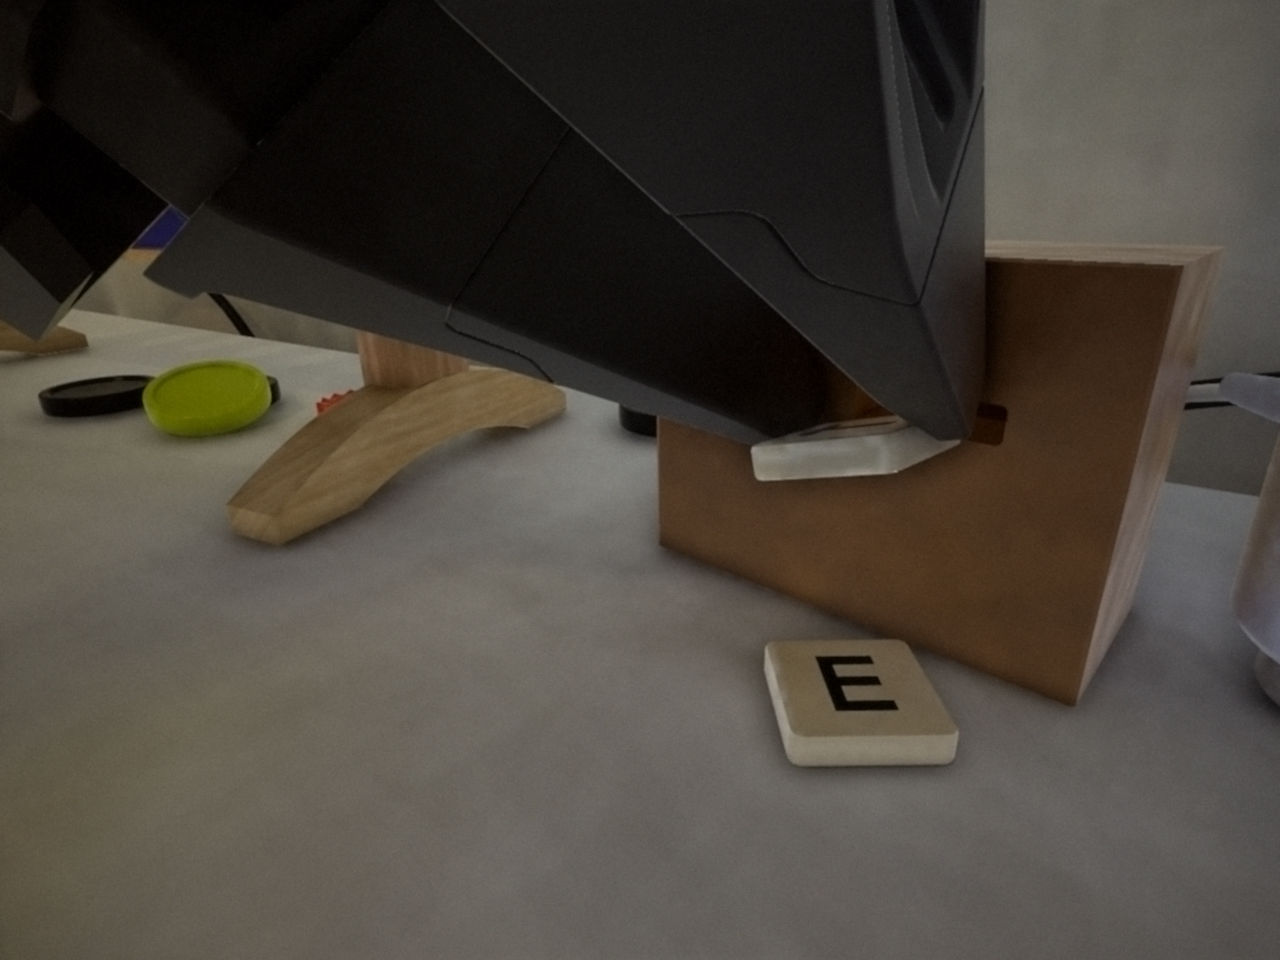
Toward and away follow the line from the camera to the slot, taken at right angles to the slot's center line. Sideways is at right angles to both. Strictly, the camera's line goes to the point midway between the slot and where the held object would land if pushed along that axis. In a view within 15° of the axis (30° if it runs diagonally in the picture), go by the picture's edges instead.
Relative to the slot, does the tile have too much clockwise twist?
No.

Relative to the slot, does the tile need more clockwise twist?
Yes.

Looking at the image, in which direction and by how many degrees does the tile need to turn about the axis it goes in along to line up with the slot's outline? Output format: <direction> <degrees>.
clockwise 17

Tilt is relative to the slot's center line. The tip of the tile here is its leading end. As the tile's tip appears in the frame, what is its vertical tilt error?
Tip tilted down

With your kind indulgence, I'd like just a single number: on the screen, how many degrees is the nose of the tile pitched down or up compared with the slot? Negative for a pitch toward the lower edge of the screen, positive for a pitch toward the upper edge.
-4°

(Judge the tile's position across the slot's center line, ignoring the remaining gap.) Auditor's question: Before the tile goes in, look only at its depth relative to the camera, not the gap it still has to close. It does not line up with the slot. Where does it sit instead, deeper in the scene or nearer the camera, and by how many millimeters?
Deeper in the scene, 5 mm

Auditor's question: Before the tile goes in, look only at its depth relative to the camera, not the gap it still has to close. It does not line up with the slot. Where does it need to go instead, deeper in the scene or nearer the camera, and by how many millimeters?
Nearer the camera, 5 mm

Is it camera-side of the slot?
No.

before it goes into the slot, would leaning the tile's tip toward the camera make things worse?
no

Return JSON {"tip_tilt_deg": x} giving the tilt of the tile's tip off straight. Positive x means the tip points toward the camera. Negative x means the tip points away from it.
{"tip_tilt_deg": -2}
